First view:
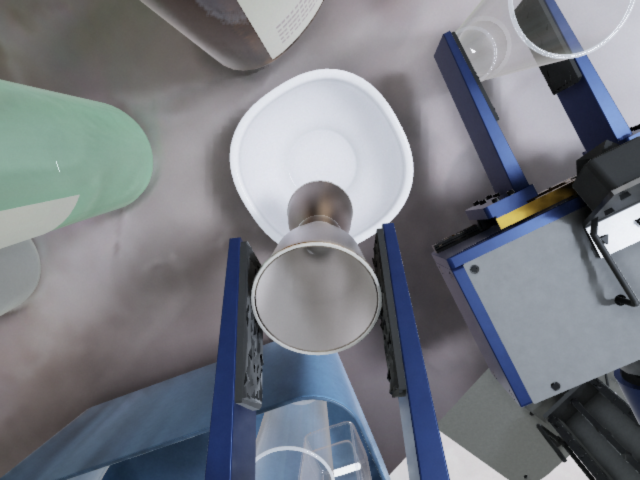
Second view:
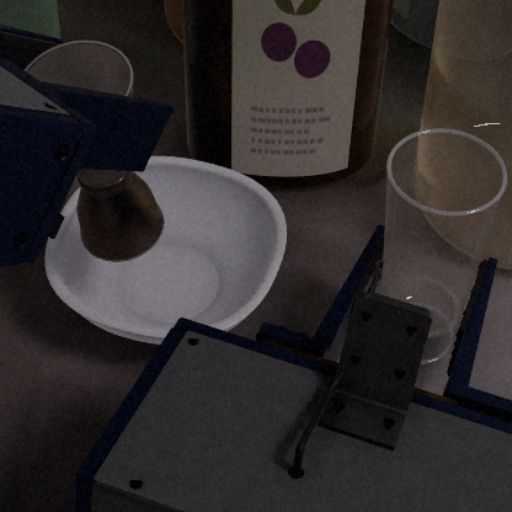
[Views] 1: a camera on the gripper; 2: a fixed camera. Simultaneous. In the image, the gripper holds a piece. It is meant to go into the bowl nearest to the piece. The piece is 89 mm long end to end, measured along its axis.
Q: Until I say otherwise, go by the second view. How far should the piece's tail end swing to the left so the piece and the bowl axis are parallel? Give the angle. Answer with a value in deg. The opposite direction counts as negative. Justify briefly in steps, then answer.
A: Leading end at (122, 226)
50 mm back along its center line: (97, 152)
If it were straight, that would be at (114, 140)
The difference has a component of 17.9 px to the left
At about 2.64 px/mm, that's 17.9 / 2.64 = 6.8 mm
Its tail end leans asin(6.8 / 50) = 8° that way, so its leading end points to the right
=> -8
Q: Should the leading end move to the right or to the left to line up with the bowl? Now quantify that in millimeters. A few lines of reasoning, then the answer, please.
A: Leading end at (122, 226), bowl at (167, 239)
Gap along the axis ≈ 24.2 mm
Pushed straight in, it lands at (125, 264)
Its miss has a component of 43.3 px to the left
Scale that way ≈ 2.34 px/mm
Offset = 43.3 / 2.34 = 18.5 mm
=> Right, 18.5 mm
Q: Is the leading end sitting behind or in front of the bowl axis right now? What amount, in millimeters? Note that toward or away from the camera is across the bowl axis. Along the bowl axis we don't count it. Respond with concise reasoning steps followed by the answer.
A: Leading end at (122, 226), bowl at (167, 239)
Gap along the axis ≈ 24.2 mm
Pushed straight in, it lands at (125, 264)
Its miss has a component of 21.7 px toward the viewer
Scale that way ≈ 1.77 px/mm
Offset = 21.7 / 1.77 = 12.3 mm
=> In front, 12.3 mm
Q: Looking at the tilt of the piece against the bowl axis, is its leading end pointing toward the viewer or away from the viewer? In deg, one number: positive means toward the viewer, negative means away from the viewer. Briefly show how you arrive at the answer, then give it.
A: If it were straight, the piece would be seen about 42° from end-on
It's seen about 36° from end-on
Its tail end leans 42 - 36 = 6° toward the viewer, so its leading end points away from the viewer
=> -6
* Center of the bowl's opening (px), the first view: (321, 167)
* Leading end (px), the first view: (320, 212)
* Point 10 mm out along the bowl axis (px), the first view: (321, 168)
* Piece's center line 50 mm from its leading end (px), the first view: (320, 252)
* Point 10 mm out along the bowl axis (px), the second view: (166, 224)
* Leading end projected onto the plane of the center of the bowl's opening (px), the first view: (320, 205)
